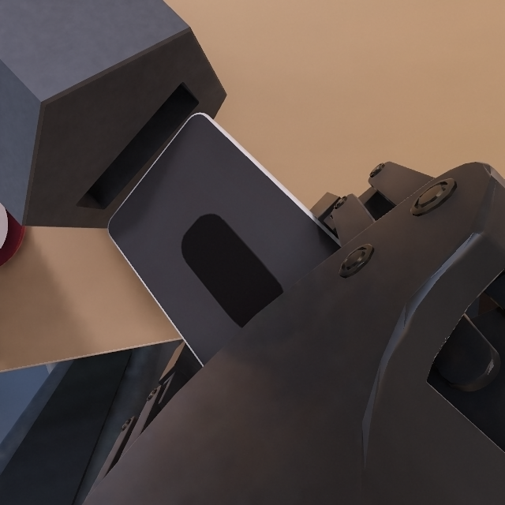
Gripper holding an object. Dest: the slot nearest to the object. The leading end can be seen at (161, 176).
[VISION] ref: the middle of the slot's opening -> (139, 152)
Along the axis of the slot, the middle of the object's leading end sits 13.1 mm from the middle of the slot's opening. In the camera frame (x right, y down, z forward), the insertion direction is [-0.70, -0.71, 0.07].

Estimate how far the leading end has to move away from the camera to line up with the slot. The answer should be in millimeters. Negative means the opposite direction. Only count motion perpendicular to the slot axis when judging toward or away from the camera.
-0.3

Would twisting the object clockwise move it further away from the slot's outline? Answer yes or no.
No

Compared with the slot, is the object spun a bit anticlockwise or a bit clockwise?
anticlockwise

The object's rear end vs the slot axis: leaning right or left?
left

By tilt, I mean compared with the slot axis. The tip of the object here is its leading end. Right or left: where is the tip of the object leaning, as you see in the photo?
right

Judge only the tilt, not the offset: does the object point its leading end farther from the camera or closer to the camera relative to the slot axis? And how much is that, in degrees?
15° farther

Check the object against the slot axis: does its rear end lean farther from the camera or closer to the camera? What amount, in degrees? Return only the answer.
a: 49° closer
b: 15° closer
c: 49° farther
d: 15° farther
b

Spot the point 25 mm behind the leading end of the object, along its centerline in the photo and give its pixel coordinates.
(198, 218)

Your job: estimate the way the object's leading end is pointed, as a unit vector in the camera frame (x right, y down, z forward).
[-0.63, -0.70, 0.33]

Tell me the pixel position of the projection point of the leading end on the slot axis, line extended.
(162, 175)

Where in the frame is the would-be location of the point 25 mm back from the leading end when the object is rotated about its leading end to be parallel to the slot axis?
(205, 221)

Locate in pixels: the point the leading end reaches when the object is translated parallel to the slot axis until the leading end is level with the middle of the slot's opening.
(139, 153)
